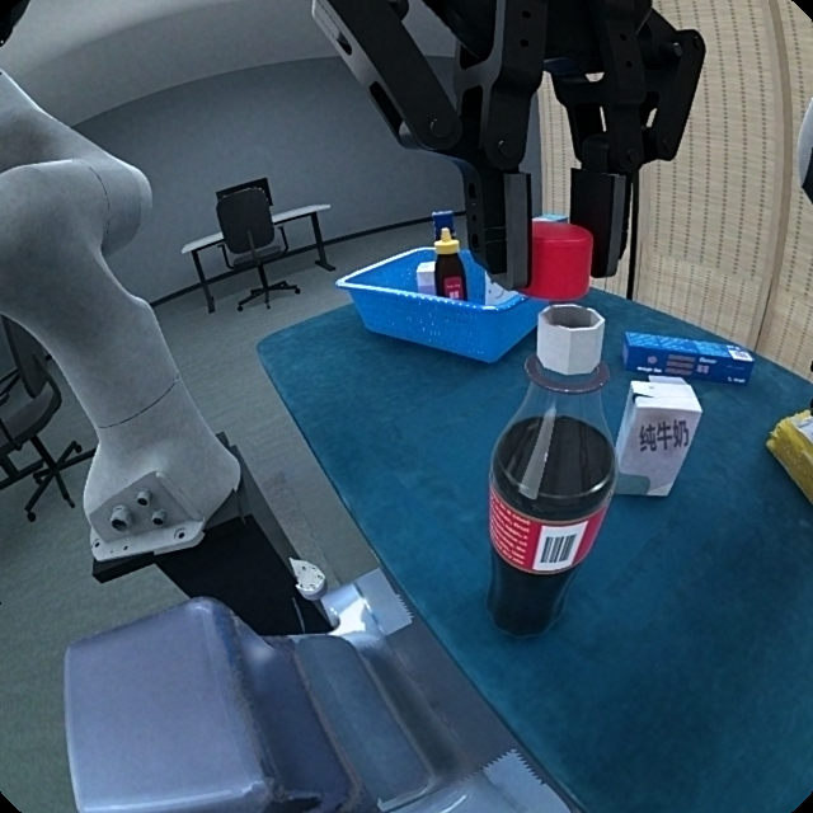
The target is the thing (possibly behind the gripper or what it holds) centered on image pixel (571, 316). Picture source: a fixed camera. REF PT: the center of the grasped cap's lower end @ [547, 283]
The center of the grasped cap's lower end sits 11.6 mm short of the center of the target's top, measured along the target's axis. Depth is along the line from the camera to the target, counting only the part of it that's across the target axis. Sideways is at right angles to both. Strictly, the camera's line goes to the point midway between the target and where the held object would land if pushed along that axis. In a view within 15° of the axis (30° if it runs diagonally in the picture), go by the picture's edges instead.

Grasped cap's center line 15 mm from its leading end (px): [549, 243]
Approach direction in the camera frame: [0.14, 0.80, 0.58]
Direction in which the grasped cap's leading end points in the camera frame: [0.12, 0.77, 0.63]
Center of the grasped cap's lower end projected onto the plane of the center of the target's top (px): [547, 312]
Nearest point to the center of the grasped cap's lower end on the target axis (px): [573, 286]

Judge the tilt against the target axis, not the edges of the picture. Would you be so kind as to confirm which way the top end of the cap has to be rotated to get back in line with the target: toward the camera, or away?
Away

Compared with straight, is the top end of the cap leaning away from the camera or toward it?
Toward

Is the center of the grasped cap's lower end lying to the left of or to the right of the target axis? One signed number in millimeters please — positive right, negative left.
-9.3

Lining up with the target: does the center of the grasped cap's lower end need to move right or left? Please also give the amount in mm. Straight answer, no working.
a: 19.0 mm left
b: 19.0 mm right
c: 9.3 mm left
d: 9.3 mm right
d

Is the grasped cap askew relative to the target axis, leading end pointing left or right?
Left

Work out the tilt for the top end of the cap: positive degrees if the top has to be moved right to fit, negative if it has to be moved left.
-2°
